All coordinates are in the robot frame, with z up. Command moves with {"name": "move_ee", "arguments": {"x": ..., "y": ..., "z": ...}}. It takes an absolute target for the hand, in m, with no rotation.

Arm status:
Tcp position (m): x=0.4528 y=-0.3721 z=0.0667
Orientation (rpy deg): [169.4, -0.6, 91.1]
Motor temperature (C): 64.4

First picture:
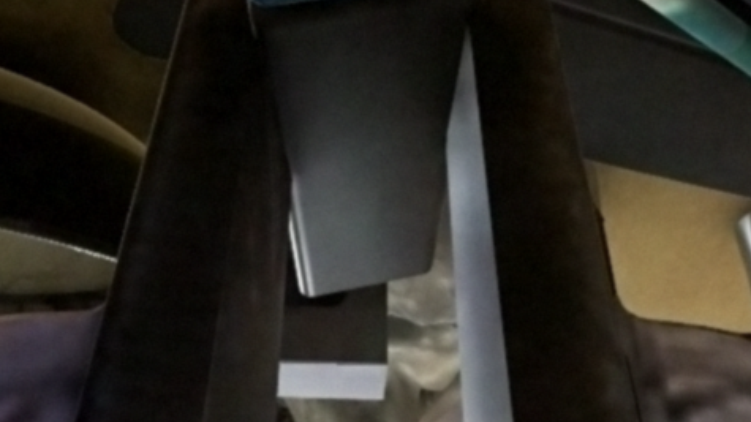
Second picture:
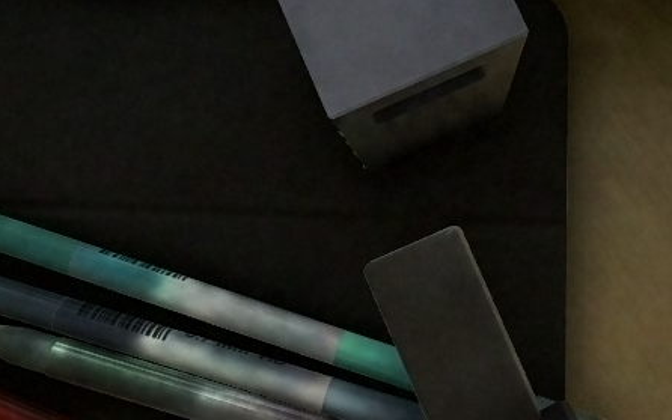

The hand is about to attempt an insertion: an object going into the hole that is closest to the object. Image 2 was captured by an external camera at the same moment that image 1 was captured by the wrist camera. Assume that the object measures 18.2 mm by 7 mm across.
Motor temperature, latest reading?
64.4 C
